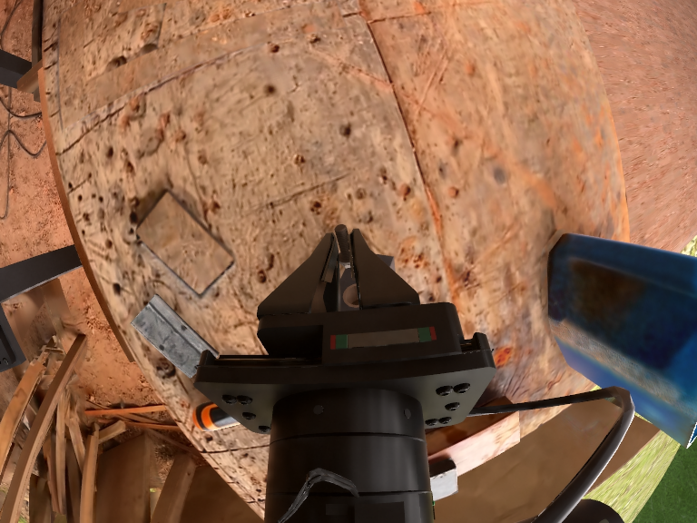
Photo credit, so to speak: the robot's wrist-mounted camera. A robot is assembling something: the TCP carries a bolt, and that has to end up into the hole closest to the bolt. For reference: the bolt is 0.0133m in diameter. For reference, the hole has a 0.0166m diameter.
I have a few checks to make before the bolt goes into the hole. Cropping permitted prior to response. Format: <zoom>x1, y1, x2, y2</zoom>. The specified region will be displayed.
<zoom>310, 210, 440, 340</zoom>
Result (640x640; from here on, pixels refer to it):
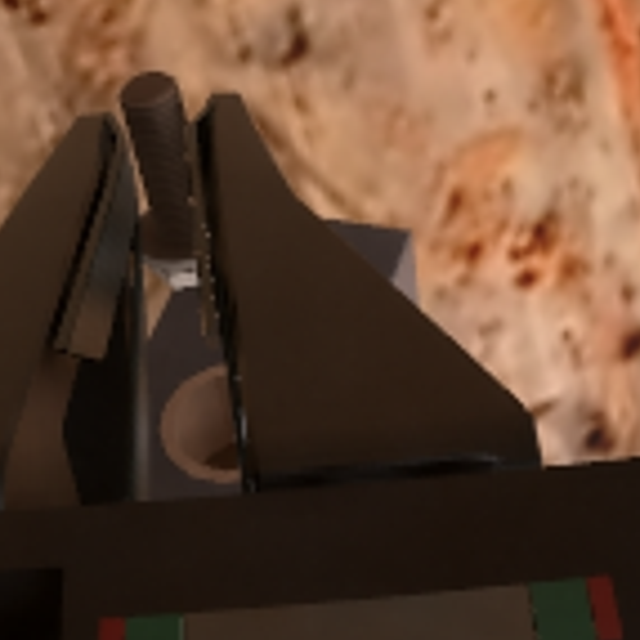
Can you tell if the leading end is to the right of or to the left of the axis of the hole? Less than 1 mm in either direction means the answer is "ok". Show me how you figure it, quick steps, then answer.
Leading end at (193, 265), hole at (233, 420)
Gap along the axis ≈ 31.0 mm
Pushed straight in, it lands at (231, 417)
Its miss has a component of 0.3 px left
Scale that way ≈ 7.34 px/mm
Offset = 0.3 / 7.34 = 0.0 mm
Answer: ok
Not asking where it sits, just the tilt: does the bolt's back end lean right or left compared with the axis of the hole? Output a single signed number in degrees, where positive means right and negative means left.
0
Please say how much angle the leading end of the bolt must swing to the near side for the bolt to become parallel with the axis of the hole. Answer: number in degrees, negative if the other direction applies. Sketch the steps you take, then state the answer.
If it were straight, the bolt would be seen about 43° from end-on
It's seen about 52° from end-on
Its back end leans 52 - 43 = 9° to the far side, so its leading end points to the near side
Answer: -9
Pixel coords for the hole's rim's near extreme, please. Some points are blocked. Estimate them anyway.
(244, 468)
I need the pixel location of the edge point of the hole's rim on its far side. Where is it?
(221, 374)
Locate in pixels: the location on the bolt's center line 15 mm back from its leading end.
(168, 166)
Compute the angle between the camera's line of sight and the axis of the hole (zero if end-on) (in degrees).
38
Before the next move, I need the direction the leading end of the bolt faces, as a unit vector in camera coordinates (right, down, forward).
[0.20, 0.76, 0.61]
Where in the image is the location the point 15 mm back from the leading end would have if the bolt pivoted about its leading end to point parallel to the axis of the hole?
(172, 177)
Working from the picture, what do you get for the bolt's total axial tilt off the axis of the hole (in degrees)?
8
